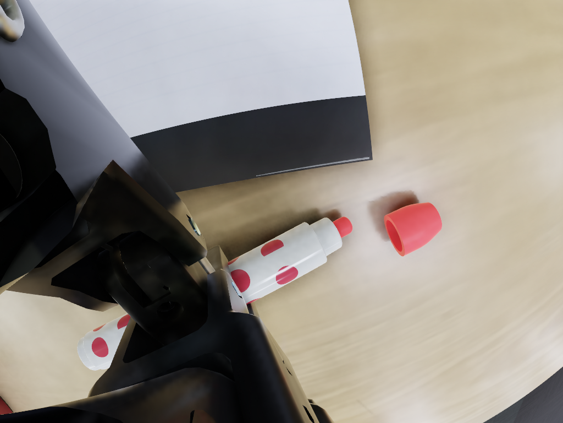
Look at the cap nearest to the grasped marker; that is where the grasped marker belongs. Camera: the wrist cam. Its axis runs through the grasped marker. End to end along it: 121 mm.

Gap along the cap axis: 14.2 mm
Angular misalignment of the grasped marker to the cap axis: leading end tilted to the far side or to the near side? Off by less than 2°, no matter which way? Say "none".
Far side
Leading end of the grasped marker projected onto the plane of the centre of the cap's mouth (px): (382, 208)
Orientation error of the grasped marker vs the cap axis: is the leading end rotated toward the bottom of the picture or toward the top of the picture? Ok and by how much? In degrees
Up, 6°
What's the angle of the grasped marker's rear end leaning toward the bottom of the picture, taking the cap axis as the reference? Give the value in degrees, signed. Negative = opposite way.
+6
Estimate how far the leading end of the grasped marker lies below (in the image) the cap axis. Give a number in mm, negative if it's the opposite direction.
-11.6
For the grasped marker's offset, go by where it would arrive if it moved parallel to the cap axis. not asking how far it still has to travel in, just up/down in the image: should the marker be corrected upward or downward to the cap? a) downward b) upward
a
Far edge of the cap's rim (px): (390, 236)
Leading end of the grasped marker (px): (349, 222)
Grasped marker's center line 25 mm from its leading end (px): (291, 254)
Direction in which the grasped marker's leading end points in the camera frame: [0.88, -0.46, 0.13]
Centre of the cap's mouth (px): (394, 235)
